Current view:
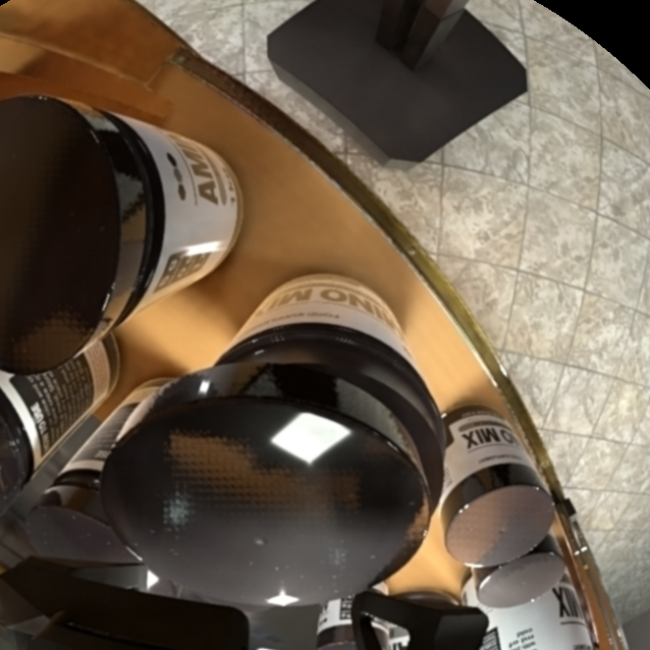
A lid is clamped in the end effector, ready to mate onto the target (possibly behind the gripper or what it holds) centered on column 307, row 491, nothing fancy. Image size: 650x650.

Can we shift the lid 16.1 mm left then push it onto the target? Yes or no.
No. That move goes the wrong way. Tilt the lid's tail end 6° left and 5° toward the camera, pivoting on its leading end. Move the lid 16.1 mm right. Then slide it straight on.

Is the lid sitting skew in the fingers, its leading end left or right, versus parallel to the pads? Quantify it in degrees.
right, 1°
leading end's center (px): (265, 500)
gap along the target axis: 10.2 mm
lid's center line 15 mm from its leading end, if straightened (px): (258, 528)
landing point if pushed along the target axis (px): (269, 483)
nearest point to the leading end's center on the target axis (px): (304, 508)
